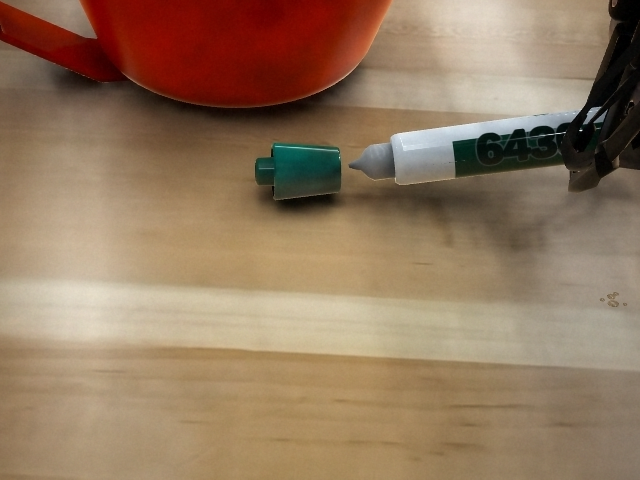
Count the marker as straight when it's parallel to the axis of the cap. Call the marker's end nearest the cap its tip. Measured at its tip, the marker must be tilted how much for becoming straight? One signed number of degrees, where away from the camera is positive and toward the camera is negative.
-5.7°
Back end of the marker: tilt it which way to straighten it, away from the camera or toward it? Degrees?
Away from the camera, 5.7°
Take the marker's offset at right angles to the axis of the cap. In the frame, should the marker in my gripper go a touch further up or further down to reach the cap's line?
down
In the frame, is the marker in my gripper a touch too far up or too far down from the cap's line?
up
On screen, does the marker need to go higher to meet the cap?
No
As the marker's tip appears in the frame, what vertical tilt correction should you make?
Tip tilted up
